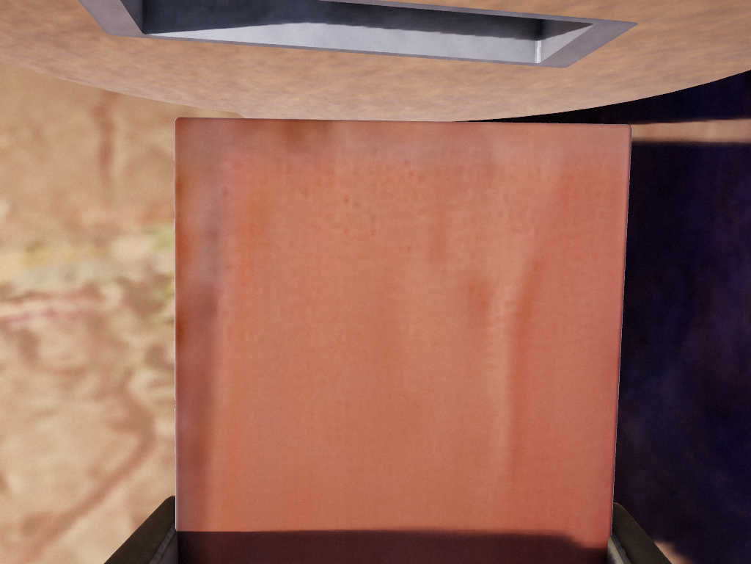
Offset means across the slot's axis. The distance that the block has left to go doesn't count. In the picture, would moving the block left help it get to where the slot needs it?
Yes

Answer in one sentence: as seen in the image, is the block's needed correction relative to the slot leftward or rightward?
Its needed correction is leftward.

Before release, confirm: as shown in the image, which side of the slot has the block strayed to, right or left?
Right

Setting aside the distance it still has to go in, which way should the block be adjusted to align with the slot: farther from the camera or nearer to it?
Nearer

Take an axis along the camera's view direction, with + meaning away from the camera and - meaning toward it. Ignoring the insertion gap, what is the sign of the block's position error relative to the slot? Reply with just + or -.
+
